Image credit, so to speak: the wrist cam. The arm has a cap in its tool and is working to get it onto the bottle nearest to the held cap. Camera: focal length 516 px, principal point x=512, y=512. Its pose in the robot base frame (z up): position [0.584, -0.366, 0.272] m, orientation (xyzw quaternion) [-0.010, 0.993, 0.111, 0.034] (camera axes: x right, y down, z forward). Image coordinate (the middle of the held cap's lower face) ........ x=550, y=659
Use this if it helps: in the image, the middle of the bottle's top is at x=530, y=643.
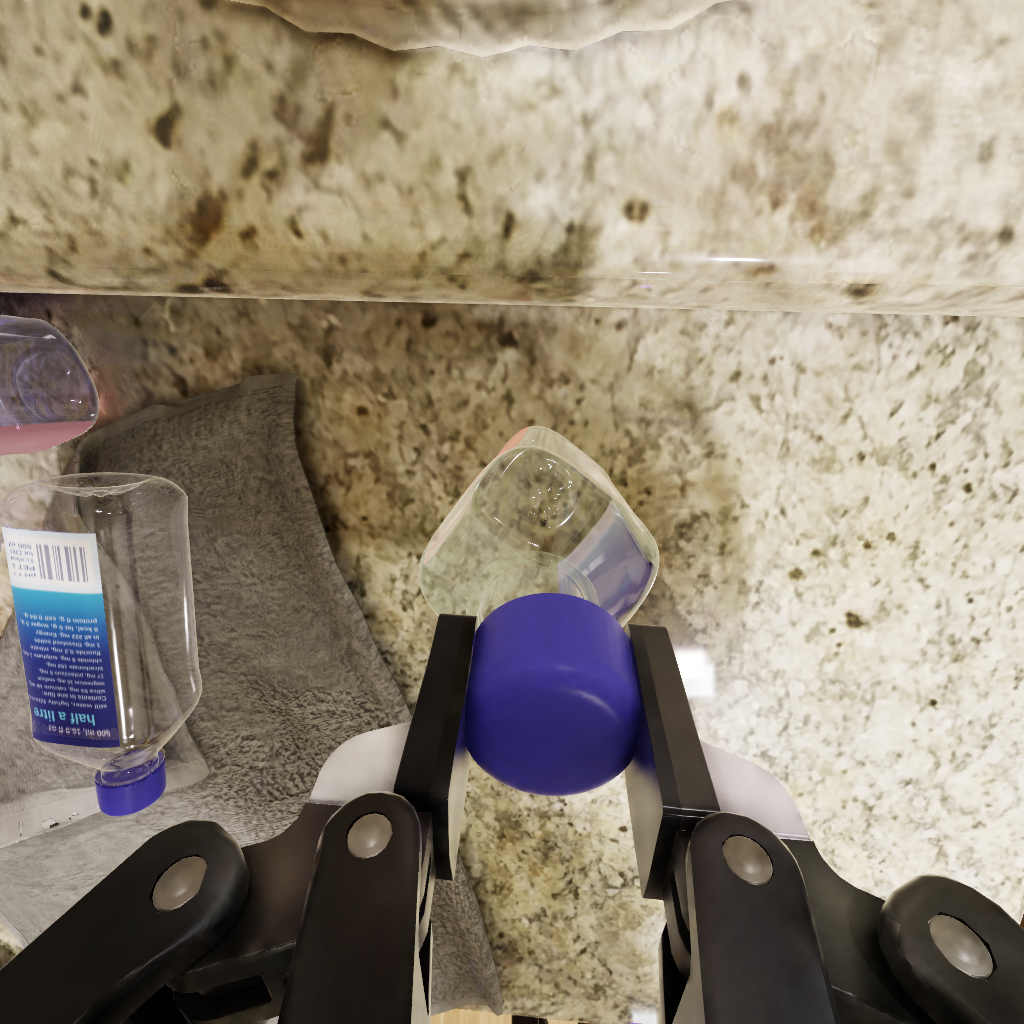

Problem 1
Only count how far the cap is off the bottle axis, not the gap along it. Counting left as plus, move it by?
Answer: 4.0 mm
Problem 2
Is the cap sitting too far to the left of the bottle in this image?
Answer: No
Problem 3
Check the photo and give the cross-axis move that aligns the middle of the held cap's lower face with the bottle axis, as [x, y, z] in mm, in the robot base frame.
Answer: [4.0, 0.7, 0.0]
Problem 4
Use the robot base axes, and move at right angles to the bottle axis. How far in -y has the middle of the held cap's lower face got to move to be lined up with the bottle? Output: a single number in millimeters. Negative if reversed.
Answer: -0.7
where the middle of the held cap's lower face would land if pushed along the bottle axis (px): x=550, y=641
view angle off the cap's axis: 41 degrees
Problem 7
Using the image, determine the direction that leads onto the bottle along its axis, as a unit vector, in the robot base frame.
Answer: [0.00, 0.00, -1.00]
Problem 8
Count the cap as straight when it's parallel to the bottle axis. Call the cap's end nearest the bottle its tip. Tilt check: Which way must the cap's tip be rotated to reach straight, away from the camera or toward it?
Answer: The tip must be rotated 12° away from the camera.
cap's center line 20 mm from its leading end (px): x=550, y=744
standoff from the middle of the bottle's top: 7.3 mm
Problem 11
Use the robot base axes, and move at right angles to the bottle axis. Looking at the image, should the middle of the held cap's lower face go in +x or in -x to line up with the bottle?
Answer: +x
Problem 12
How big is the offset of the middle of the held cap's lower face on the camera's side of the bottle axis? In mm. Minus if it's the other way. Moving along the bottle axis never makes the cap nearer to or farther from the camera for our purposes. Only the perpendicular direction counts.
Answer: 0.7
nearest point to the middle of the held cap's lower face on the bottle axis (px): x=529, y=661
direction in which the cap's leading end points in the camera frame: [0.06, -0.42, 0.90]
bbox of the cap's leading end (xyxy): [470, 591, 631, 718]
